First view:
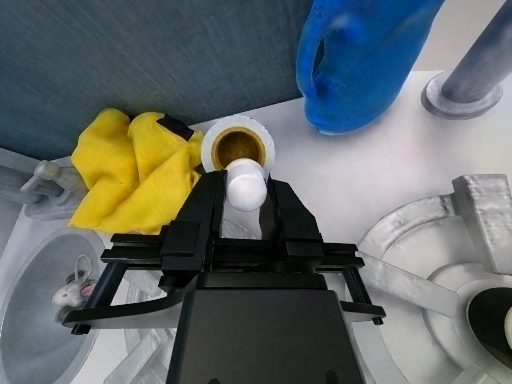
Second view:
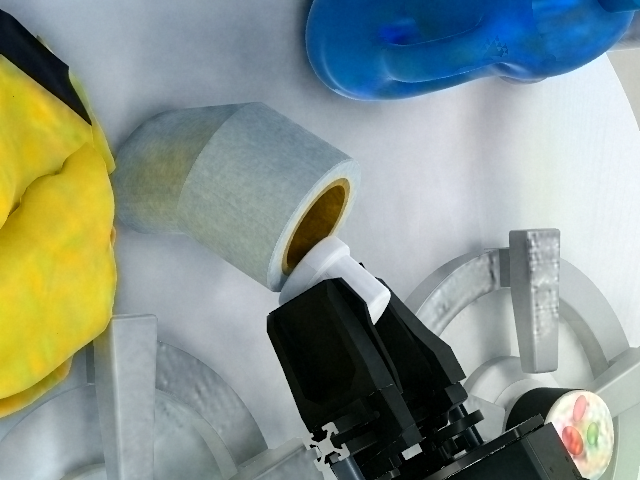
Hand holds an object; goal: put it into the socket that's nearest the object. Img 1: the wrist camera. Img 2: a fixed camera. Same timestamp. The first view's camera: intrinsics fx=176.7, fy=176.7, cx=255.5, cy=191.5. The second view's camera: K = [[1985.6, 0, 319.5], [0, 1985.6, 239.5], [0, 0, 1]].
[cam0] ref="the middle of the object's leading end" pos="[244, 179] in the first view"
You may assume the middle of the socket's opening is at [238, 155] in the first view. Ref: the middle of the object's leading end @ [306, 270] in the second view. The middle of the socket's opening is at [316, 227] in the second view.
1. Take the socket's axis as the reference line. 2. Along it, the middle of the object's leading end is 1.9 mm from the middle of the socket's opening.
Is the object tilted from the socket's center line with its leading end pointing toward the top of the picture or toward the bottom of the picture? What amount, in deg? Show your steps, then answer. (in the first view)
Leading end at [244, 179]
20 mm back along its center line: [246, 191]
If it were straight, that would be at [245, 187]
The difference has a component of 4.0 px toward the bottom of the picture
At about 1.94 px/mm, that's 4.0 / 1.94 = 2.1 mm
Its rear end leans asin(2.1 / 20) = 6° that way, so its leading end points toward the top of the picture
Final answer: 6 degrees up

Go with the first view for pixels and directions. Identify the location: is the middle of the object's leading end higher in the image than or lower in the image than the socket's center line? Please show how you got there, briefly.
Leading end at [244, 179], socket at [238, 155]
Gap along the axis ≈ 1.9 mm
Pushed straight in, it lands at [243, 178]
Its miss has a component of 23.2 px toward the bottom of the picture
Scale that way ≈ 1.66 px/mm
Offset = 23.2 / 1.66 = 14.0 mm
Final answer: Lower
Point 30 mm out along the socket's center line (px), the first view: [239, 161]
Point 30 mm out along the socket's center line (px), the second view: [402, 282]
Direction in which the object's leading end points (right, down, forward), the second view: [-0.76, -0.60, 0.25]
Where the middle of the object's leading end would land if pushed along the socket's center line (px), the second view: [300, 266]
